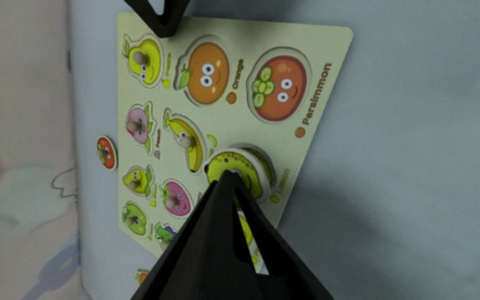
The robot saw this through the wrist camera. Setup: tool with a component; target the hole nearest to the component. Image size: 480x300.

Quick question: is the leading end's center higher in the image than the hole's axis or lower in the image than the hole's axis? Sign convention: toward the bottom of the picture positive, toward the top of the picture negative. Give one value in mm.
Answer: 0

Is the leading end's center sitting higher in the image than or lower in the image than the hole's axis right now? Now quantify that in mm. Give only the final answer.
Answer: 0 mm

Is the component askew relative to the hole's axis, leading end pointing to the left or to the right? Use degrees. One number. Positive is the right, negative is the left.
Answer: 2

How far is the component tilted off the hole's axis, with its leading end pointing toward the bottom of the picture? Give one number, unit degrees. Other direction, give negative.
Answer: 3

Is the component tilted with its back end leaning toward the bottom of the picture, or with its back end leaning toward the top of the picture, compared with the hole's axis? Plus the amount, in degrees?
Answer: 3° up
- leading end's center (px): (235, 178)
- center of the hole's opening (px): (245, 170)
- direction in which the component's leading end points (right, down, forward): [0.42, -0.14, 0.90]
